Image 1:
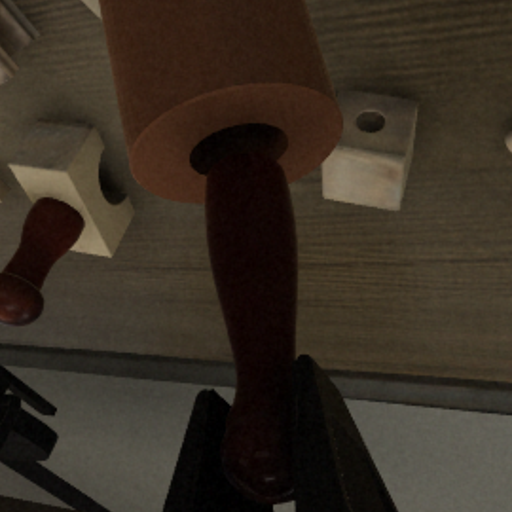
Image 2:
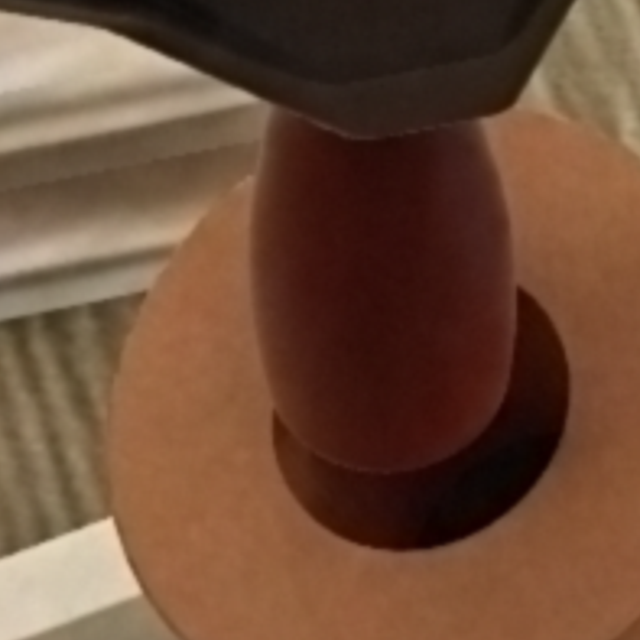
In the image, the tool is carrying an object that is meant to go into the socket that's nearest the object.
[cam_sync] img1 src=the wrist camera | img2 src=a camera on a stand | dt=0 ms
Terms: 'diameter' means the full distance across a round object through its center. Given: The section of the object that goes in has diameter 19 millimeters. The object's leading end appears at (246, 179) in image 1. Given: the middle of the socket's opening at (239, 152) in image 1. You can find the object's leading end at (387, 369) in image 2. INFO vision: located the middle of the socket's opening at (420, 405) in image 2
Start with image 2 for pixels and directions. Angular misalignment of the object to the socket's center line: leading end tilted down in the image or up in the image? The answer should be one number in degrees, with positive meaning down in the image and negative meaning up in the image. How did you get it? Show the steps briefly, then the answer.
Leading end at (387, 369)
20 mm back along its center line: (380, 230)
If it were straight, that would be at (301, 261)
The difference has a component of 27.0 px up in the image
At about 13.03 px/mm, that's 27.0 / 13.03 = 2.1 mm
Its back end leans asin(2.1 / 20) = 6° that way, so its leading end points down in the image
Final answer: +6
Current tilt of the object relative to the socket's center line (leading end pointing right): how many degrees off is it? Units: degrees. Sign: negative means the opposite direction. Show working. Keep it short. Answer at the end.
Leading end at (387, 369)
20 mm back along its center line: (380, 230)
If it were straight, that would be at (301, 261)
The difference has a component of 75.9 px right
At about 13.68 px/mm, that's 75.9 / 13.68 = 5.5 mm
Its back end leans asin(5.5 / 20) = 16° that way, so its leading end points left
Final answer: -16
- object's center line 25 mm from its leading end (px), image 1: (254, 269)
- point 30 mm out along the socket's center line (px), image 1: (270, 273)
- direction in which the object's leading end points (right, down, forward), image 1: [-0.12, -0.78, 0.61]
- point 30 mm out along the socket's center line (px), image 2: (291, 243)
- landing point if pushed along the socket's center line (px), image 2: (415, 405)
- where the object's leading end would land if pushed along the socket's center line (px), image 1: (239, 153)
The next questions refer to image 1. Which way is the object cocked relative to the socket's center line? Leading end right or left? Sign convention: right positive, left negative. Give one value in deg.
+6
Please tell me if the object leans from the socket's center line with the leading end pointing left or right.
right
